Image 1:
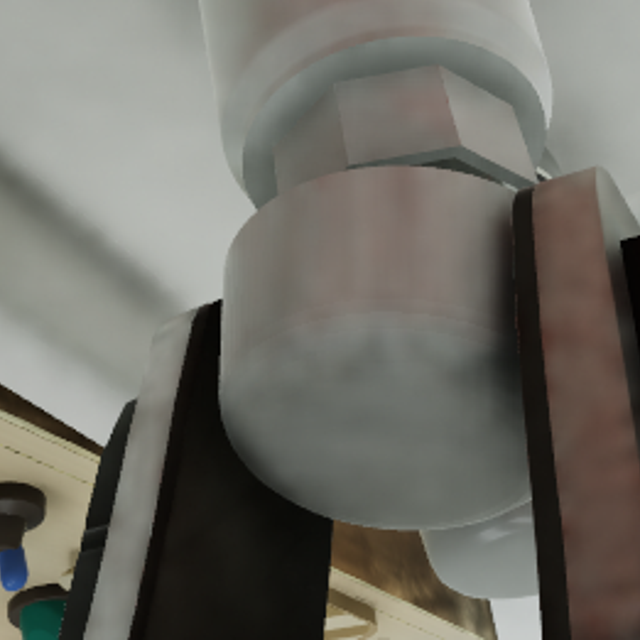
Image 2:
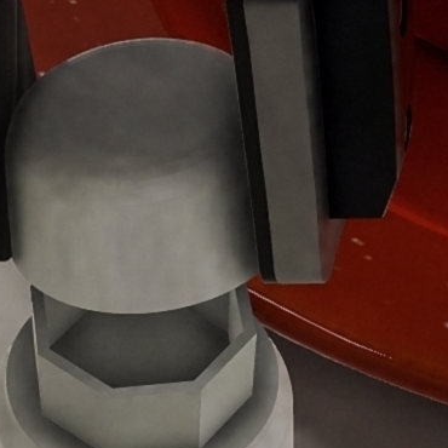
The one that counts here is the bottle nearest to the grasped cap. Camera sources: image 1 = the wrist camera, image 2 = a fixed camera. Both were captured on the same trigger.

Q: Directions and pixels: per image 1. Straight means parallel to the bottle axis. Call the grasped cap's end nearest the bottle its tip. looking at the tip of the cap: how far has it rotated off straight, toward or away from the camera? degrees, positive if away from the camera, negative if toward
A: +4°
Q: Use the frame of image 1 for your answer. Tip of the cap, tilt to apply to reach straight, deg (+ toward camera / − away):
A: 4°
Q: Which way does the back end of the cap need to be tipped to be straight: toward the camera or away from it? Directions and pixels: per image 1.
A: The back end needs to be tipped away from the camera.
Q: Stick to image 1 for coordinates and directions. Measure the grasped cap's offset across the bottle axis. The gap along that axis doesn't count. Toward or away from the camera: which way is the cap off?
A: Toward the camera
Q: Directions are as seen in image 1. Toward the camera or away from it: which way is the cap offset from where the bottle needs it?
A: Toward
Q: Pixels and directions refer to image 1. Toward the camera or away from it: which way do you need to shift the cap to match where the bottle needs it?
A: Away
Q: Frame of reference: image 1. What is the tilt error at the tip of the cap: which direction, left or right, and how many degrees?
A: Right, 11°
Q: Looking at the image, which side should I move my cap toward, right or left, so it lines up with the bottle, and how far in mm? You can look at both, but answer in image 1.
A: Right, 2.0 mm
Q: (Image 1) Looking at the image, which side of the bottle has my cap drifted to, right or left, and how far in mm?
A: Left, 2.0 mm
